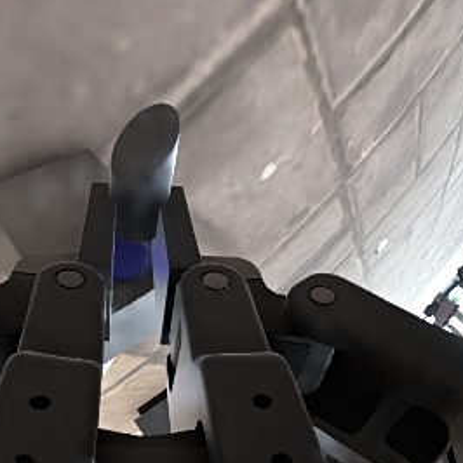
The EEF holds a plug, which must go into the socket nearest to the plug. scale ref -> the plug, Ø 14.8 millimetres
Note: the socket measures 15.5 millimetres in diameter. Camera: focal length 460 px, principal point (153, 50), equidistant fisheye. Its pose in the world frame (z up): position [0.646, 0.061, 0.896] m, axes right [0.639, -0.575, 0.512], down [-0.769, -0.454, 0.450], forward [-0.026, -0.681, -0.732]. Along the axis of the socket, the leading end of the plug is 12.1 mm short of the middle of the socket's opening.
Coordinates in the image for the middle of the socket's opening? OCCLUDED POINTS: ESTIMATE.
(120, 256)

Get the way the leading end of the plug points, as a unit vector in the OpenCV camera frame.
[-0.09, 0.88, 0.47]

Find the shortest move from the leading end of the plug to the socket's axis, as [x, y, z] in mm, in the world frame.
[-2.3, 2.7, -0.2]

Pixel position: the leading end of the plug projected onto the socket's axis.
(123, 229)

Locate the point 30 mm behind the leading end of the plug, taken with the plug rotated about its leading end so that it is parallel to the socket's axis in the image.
(145, 140)

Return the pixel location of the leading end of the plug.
(135, 225)

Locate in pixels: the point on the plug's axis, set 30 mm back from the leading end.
(144, 139)

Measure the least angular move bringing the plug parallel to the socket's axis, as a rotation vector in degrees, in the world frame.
[0, 0, 0]

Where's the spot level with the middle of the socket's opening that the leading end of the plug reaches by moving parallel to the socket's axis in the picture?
(132, 252)

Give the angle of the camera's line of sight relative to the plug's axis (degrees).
40.3°

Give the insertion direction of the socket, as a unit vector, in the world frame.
[-0.75, -0.66, 0.00]

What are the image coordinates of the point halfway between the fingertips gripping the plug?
(134, 217)

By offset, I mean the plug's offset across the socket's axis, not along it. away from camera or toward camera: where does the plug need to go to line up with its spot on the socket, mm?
toward camera, 2 mm

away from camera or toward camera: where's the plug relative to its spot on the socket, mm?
away from camera, 2 mm

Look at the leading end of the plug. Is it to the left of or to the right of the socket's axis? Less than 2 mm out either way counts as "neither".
right

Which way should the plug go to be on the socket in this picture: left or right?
left

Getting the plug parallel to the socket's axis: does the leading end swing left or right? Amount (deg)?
left, 0.5°

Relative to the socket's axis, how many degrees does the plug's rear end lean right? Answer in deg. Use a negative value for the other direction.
-0.5

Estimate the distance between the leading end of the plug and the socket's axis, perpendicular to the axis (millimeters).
4 mm
